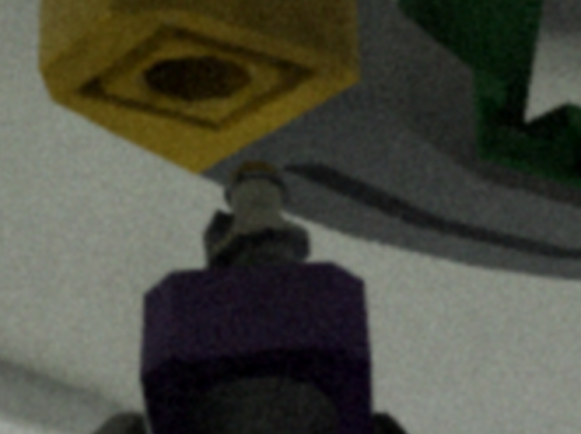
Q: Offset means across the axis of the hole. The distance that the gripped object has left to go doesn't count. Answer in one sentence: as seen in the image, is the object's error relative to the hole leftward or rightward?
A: Its error is rightward.
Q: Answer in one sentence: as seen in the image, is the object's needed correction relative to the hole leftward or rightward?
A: Its needed correction is leftward.
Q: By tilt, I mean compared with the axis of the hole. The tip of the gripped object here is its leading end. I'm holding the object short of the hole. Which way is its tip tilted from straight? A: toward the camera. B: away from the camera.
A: B
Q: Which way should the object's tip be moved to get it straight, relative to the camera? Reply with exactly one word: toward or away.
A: toward
